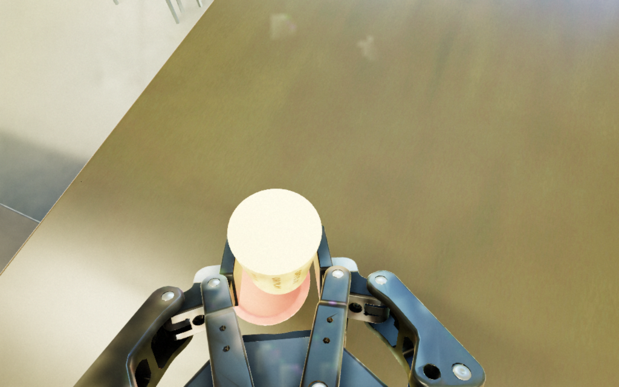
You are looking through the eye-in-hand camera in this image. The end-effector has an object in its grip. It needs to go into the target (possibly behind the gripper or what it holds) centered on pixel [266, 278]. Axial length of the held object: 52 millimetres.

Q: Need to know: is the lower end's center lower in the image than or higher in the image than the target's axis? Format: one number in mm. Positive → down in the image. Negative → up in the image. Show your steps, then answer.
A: Lower end at [278, 264], target at [266, 278]
Gap along the axis ≈ 3.6 mm
Pushed straight in, it lands at [279, 265]
Its miss has a component of 12.8 px up in the image
Scale that way ≈ 1.62 px/mm
Offset = 12.8 / 1.62 = 7.9 mm
Final answer: -7.9
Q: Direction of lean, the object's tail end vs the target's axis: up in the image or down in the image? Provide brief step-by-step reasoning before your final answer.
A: Lower end at [278, 264]
50 mm back along its center line: [275, 230]
If it were straight, that would be at [267, 242]
The difference has a component of 12.3 px up in the image
At about 1.98 px/mm, that's 12.3 / 1.98 = 6.2 mm
Its tail end leans asin(6.2 / 50) = 7° that way, so its lower end points down in the image
Final answer: up
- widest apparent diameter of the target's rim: 77 px
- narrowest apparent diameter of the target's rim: 71 px
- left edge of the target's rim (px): [229, 278]
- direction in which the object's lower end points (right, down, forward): [-0.04, 0.51, 0.86]
